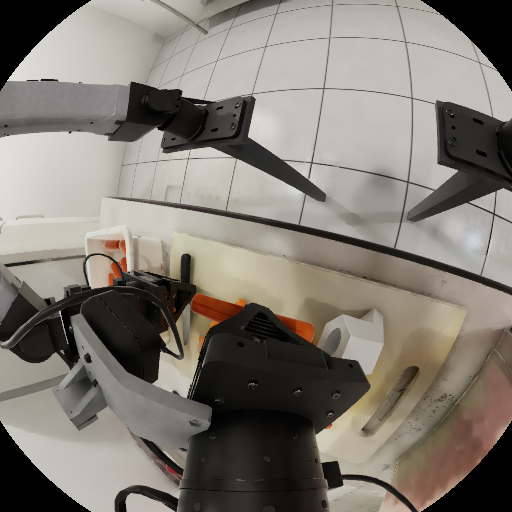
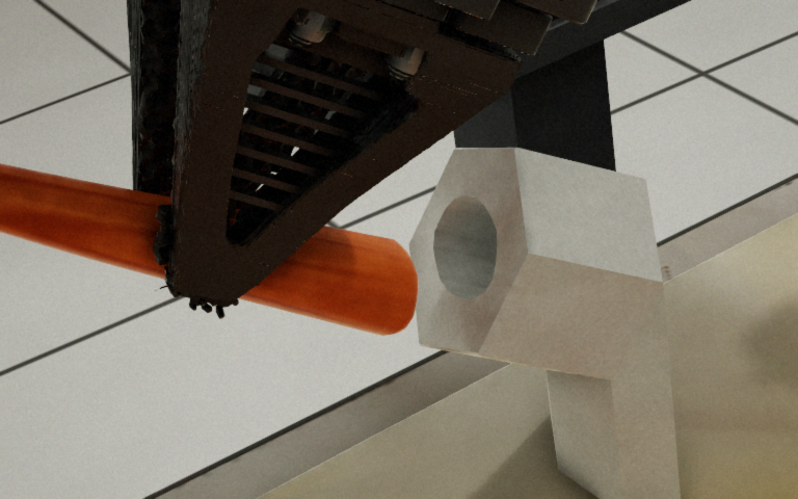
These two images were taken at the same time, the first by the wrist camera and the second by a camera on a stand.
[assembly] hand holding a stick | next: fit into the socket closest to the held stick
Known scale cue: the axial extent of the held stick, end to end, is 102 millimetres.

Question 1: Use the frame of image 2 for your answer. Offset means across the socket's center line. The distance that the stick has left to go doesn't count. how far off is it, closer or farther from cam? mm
closer, 3.2 mm

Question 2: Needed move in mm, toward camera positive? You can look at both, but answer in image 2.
-3.2 mm

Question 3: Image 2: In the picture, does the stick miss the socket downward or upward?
It misses downward in the picture.

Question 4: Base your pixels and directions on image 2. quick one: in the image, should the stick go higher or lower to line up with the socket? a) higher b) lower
a

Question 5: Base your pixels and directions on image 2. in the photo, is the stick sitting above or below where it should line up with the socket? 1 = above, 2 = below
2
